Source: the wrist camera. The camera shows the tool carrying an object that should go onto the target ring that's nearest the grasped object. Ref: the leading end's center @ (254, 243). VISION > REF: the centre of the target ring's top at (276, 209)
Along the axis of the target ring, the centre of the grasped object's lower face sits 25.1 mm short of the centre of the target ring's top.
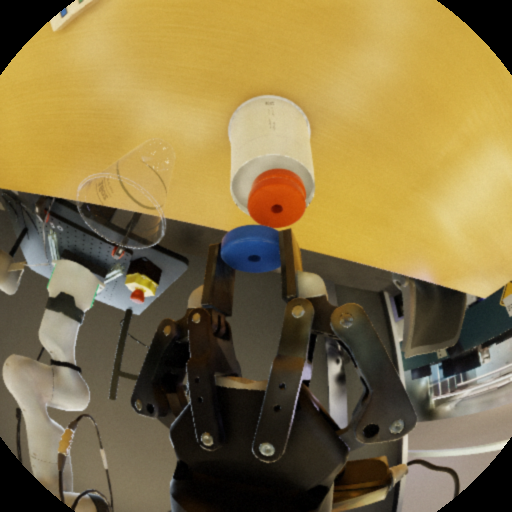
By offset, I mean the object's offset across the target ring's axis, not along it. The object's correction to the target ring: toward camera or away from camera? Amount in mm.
Toward camera, 3.4 mm.
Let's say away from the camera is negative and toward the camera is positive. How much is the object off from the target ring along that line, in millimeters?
-3.4 mm
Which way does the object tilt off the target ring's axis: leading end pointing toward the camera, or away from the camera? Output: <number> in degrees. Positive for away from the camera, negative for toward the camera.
-5
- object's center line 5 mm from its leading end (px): (254, 251)
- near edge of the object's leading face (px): (253, 223)
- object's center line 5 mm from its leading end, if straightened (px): (254, 250)
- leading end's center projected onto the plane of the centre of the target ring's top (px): (255, 213)
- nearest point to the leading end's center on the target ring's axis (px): (278, 239)
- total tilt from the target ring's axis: 5°
